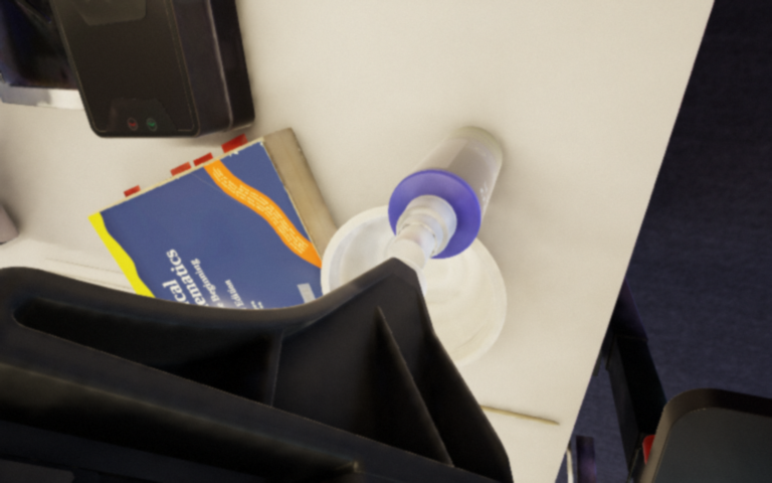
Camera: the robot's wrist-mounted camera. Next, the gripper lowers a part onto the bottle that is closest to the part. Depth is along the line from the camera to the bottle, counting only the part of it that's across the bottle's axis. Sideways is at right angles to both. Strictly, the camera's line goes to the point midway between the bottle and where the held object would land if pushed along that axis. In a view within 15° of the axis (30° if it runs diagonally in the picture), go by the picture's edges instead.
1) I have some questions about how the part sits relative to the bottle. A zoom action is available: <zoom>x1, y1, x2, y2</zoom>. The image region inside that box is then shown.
<zoom>360, 210, 470, 320</zoom>
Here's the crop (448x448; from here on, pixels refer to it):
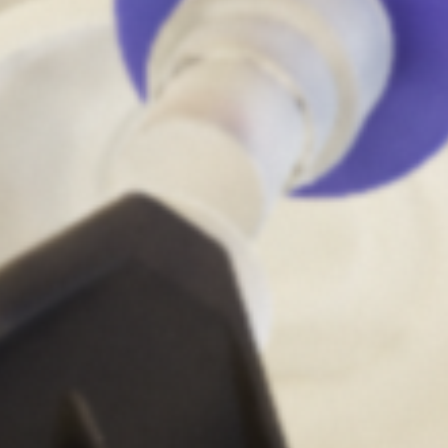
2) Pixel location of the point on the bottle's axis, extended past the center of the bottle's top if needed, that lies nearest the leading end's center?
(126, 291)
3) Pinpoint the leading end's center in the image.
(160, 293)
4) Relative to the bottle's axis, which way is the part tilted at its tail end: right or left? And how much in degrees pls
right, 0.5°
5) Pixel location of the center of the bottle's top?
(188, 195)
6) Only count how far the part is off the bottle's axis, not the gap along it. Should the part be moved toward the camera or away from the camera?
away from the camera
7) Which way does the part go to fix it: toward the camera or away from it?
Away from the camera, 2 mm.
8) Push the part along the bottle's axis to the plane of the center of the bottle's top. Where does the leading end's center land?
(218, 196)
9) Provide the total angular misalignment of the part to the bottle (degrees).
0.7°
